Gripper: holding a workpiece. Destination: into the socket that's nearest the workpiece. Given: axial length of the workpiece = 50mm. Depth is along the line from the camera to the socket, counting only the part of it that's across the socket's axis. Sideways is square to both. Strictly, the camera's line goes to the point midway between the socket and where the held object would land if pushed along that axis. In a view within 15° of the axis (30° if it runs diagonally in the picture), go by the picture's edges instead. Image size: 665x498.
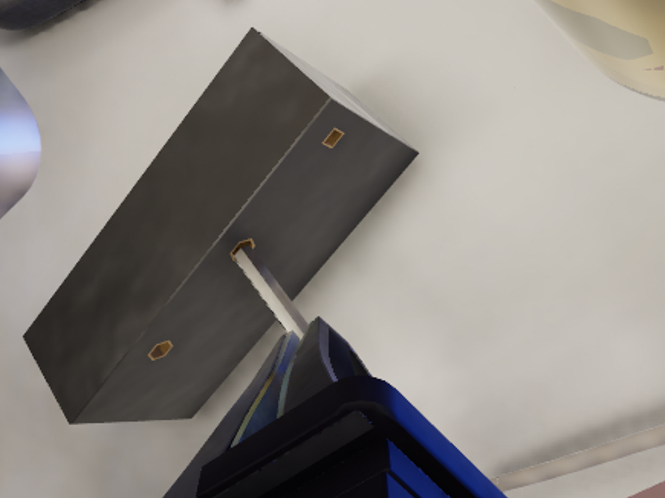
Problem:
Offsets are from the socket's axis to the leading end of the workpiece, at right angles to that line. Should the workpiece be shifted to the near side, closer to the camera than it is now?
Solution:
No
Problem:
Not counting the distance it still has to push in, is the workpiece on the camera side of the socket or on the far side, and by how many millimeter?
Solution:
On the camera side, 3.0 mm.
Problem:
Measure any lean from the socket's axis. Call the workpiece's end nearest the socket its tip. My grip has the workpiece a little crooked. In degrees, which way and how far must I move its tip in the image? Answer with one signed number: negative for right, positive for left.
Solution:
3.2°
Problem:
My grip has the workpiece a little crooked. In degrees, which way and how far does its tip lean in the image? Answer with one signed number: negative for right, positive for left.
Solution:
-3.2°
